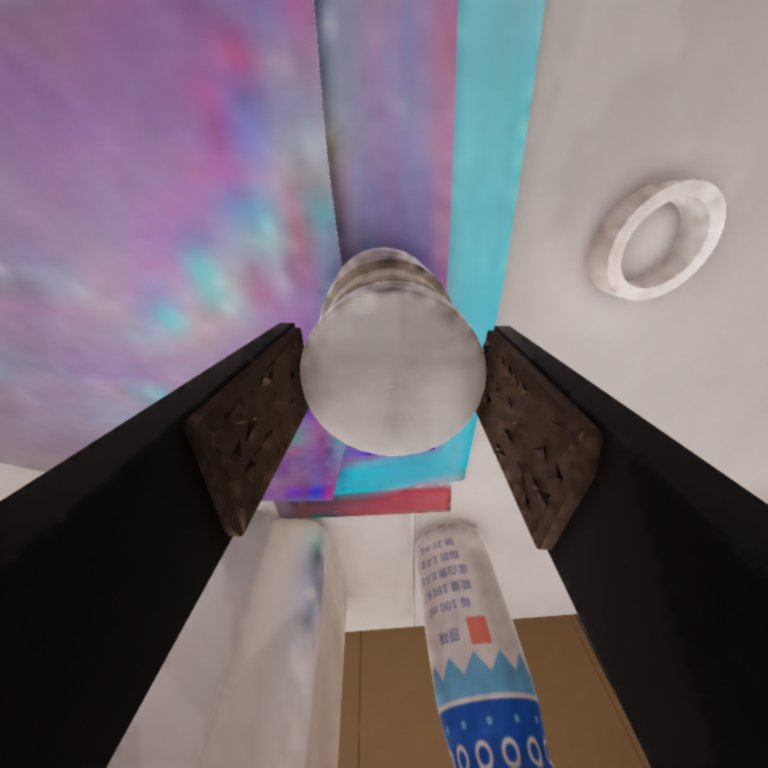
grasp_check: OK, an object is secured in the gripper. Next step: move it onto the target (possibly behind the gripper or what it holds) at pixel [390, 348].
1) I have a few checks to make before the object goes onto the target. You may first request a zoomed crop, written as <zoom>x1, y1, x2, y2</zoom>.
<zoom>280, 240, 530, 490</zoom>
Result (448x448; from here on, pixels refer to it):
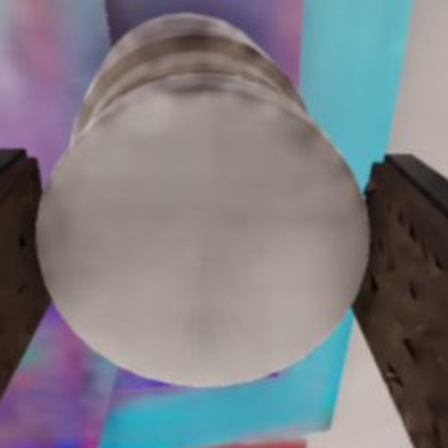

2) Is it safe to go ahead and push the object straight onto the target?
Not yet. Swing the object's back end 4 deg right and 5 deg away from the camera, pivoting on its leading end. Shift the object 2.2 mm toward the camera. Then push it straight on.

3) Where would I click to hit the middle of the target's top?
(197, 193)

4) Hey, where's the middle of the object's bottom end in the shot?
(201, 221)

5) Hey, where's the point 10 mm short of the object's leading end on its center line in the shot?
(200, 246)

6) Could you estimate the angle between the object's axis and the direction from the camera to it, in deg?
24

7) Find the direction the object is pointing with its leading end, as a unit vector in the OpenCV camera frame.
[0.04, -0.47, 0.88]

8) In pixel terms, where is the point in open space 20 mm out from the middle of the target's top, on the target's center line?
(206, 249)

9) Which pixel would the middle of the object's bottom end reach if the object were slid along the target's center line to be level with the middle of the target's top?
(199, 204)

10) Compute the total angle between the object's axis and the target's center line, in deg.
6
